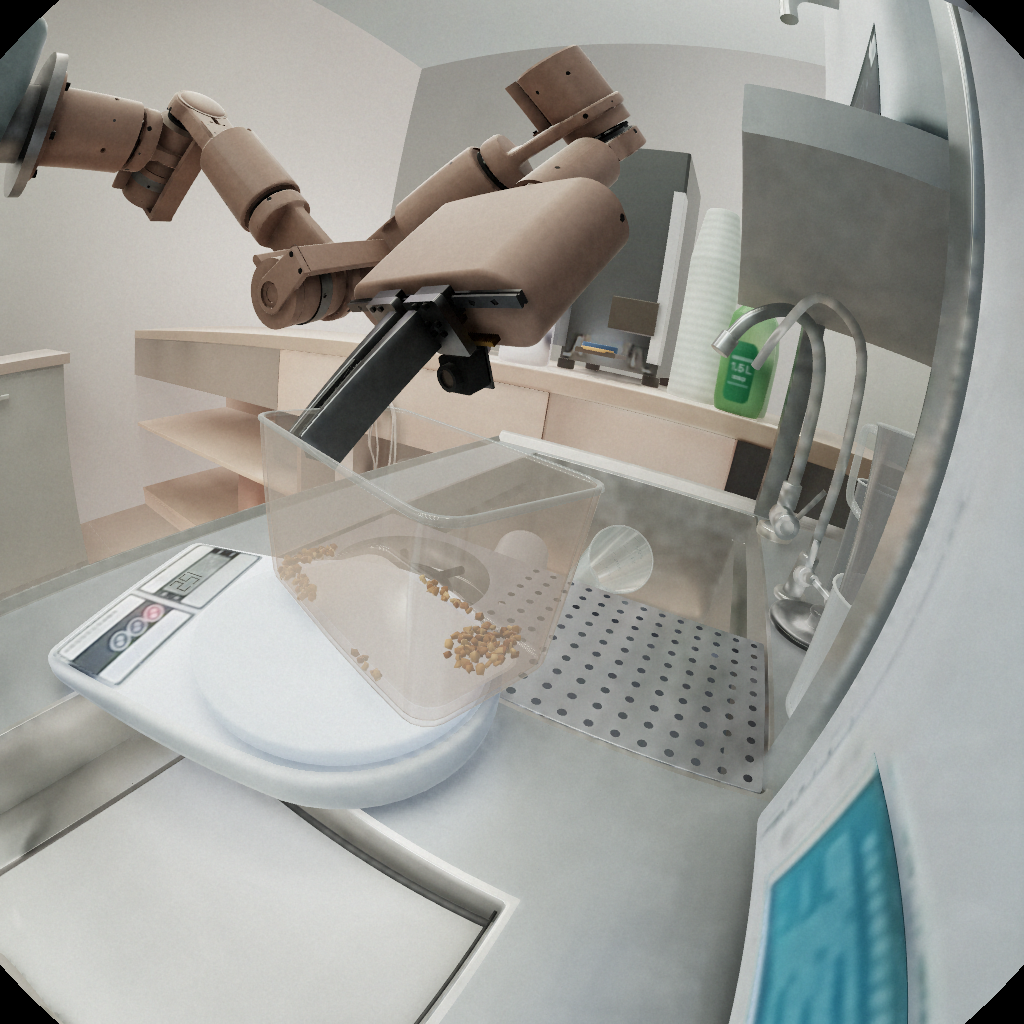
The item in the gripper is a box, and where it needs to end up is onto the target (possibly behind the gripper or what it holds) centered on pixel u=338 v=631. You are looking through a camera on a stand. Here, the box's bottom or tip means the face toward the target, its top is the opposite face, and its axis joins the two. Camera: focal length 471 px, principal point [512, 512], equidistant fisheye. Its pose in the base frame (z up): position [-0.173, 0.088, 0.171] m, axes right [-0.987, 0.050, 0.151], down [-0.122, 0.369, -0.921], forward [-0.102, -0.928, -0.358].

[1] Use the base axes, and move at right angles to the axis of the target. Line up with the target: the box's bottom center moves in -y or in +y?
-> +y
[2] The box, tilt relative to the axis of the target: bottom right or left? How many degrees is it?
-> Left, 1°
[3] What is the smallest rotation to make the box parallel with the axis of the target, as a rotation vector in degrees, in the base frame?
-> [-1, 1, 0]
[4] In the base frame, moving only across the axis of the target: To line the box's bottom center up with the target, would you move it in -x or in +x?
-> +x
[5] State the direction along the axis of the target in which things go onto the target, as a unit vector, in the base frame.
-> [0.00, 0.00, -1.00]
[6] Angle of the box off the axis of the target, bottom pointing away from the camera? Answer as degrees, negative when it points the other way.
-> 0
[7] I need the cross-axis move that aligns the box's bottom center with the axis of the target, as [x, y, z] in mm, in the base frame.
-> [24.9, 4.6, 0.0]
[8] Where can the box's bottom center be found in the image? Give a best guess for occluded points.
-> [392, 615]
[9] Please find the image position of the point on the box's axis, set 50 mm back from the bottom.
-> [399, 513]
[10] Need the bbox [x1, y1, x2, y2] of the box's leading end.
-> [268, 543, 551, 739]
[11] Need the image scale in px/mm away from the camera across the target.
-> 1.3
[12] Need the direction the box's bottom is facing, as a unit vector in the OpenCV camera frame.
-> [-0.16, 0.92, 0.35]
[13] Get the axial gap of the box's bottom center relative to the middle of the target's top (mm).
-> 10.2 mm
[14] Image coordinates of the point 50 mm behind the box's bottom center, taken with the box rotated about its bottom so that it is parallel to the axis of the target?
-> [397, 513]
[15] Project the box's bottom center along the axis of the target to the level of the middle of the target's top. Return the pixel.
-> [392, 633]
